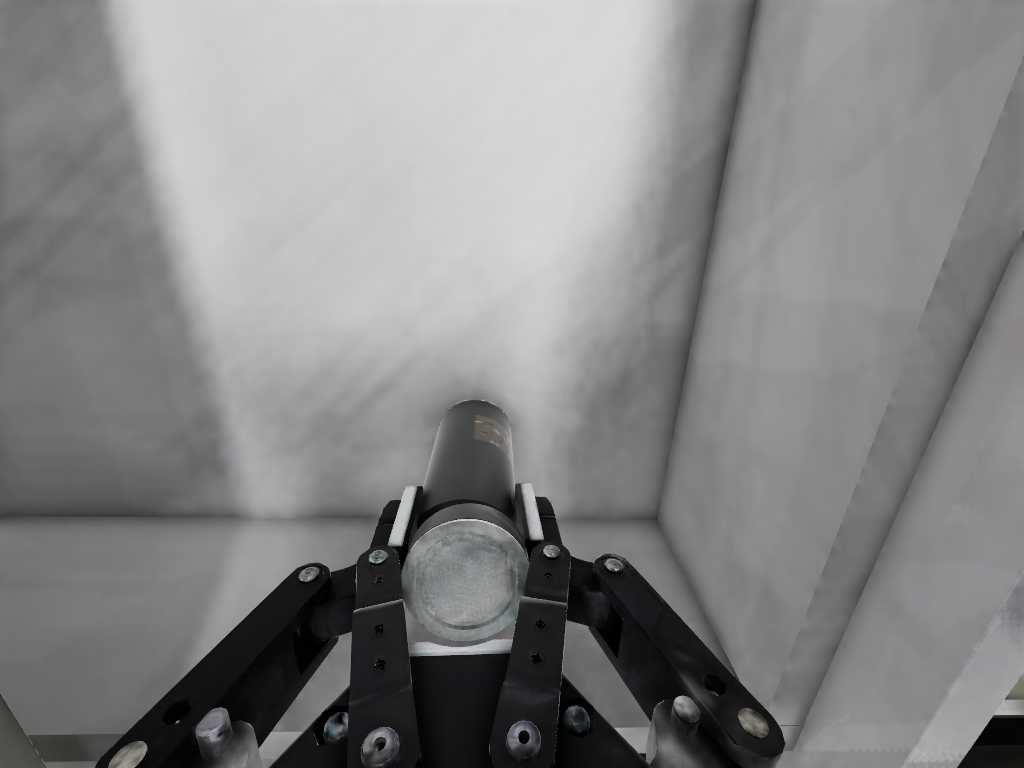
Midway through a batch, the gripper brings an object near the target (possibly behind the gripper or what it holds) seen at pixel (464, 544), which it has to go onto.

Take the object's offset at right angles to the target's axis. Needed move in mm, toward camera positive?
-4.8 mm
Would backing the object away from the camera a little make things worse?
No
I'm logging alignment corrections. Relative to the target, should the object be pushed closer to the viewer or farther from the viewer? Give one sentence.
It should be pushed farther from the viewer.
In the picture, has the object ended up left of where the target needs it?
No
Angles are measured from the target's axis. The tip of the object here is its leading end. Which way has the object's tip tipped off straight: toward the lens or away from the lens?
Away from the lens, by 15.1°.
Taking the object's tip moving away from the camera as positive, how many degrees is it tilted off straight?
15.1°
